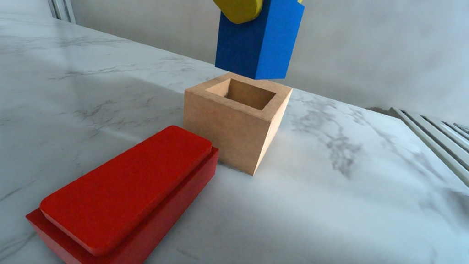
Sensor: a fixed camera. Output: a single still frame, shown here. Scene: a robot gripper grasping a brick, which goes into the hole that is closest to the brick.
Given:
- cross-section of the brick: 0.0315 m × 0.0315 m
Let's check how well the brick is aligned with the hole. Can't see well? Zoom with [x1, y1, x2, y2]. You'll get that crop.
[180, 0, 340, 160]
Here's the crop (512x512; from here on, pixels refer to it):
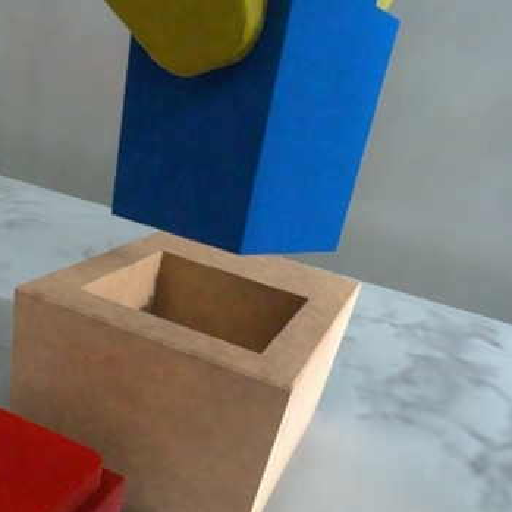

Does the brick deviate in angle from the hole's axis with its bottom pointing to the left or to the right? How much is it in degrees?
right, 2.1°

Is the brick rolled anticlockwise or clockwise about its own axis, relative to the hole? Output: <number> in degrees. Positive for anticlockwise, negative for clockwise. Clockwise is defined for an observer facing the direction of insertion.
-20.1

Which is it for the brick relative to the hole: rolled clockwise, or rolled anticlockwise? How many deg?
clockwise, 20.1°

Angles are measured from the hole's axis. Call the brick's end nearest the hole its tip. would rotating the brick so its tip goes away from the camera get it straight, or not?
yes
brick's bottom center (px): (225, 233)
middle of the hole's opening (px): (203, 293)
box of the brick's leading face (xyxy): [110, 214, 337, 256]
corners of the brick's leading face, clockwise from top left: (110, 214), (215, 217), (337, 251), (239, 256)
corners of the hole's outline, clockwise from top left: (77, 288), (162, 250), (309, 298), (260, 354)
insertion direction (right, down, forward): [-0.18, 0.83, 0.53]
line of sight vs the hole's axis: 70.4°
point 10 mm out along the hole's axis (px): (214, 245)
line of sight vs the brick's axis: 82.2°
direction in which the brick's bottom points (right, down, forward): [-0.16, 0.88, 0.44]
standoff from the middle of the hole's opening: 13 mm
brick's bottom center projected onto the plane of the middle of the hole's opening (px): (211, 294)
